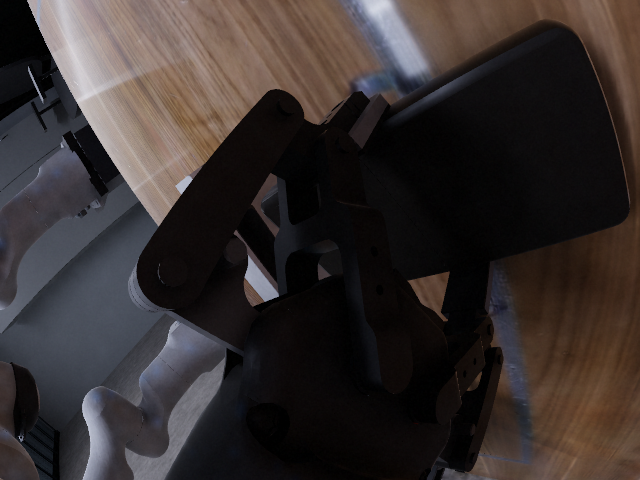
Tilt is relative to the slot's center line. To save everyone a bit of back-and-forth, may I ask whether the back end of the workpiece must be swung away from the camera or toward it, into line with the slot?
Away
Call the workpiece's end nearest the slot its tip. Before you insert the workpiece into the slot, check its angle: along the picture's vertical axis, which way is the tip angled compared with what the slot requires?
Down
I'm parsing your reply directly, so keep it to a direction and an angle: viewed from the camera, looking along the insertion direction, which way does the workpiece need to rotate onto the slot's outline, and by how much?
clockwise 8°
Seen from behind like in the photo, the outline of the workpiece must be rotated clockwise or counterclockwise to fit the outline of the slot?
clockwise
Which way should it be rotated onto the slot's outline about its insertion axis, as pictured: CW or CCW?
CW
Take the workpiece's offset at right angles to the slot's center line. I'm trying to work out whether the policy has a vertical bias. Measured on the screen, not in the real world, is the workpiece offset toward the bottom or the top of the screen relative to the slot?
Top
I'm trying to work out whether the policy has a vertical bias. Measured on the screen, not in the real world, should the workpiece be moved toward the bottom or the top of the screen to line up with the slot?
Bottom
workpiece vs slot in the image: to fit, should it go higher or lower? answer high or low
low
